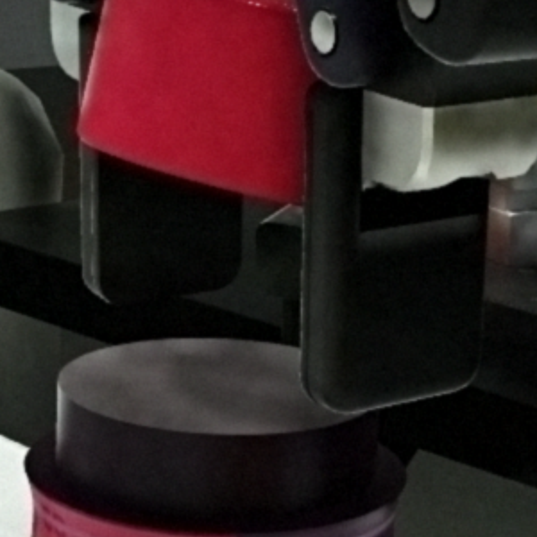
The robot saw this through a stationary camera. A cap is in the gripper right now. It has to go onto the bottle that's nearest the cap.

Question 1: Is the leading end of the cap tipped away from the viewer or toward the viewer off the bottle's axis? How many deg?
toward, 6°
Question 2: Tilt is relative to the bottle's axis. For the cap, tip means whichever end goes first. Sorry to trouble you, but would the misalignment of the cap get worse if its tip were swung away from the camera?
No
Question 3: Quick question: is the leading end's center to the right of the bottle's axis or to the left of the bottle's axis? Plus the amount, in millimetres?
right, 6 mm
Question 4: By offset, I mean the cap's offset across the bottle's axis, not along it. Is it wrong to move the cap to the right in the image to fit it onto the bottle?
Yes
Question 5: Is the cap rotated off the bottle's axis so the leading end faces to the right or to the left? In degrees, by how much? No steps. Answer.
left, 10°
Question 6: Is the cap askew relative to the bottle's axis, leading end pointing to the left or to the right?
left
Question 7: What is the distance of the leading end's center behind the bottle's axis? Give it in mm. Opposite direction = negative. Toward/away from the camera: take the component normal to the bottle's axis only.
-9
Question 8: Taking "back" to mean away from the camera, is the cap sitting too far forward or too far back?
too far forward
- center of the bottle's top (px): (220,382)
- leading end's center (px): (275,178)
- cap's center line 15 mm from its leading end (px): (302,58)
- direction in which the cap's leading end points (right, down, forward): [-0.23, 0.96, 0.18]
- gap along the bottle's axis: 30 mm
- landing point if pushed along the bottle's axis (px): (264,406)
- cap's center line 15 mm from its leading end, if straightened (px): (281,56)
